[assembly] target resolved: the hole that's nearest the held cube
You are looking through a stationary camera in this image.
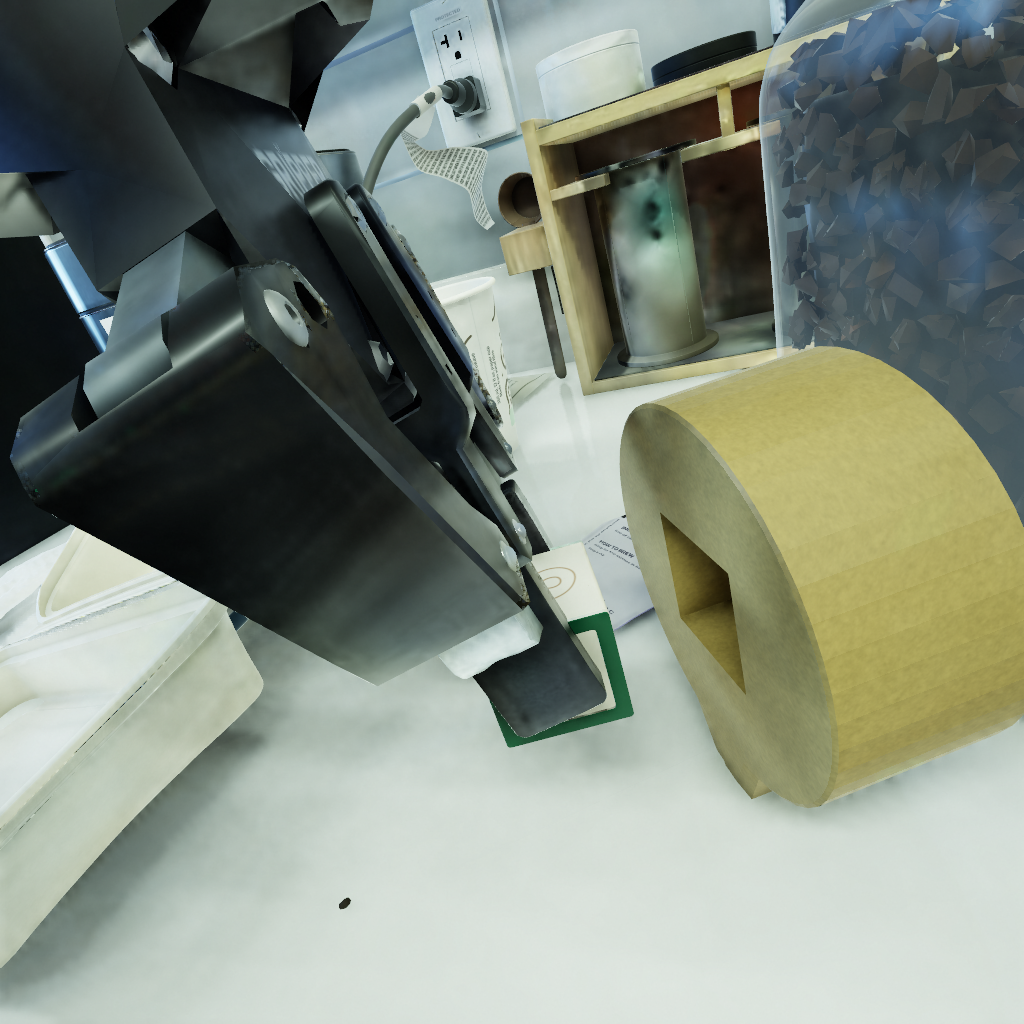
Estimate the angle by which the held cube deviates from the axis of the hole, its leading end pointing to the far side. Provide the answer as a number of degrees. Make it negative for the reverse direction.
-7
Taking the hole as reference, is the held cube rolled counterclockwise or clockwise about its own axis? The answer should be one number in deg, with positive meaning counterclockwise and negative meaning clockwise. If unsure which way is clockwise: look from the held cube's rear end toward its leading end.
-2
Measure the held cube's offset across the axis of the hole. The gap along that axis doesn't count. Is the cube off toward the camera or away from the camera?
toward the camera
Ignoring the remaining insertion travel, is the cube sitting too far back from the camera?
No.
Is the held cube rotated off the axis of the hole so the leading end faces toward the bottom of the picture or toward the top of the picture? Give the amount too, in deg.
down, 5 degrees
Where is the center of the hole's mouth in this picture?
(700, 598)
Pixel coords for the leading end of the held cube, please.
(607, 623)
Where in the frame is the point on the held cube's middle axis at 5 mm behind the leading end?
(586, 629)
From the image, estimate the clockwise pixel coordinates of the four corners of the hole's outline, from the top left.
(659, 511), (728, 573), (746, 695), (680, 617)
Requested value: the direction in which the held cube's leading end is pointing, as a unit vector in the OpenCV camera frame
[0.96, -0.27, -0.05]
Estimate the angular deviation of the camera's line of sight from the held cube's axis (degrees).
87 degrees
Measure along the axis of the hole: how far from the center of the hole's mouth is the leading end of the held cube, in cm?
2.38 cm
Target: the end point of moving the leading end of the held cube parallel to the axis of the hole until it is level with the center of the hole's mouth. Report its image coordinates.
(700, 588)
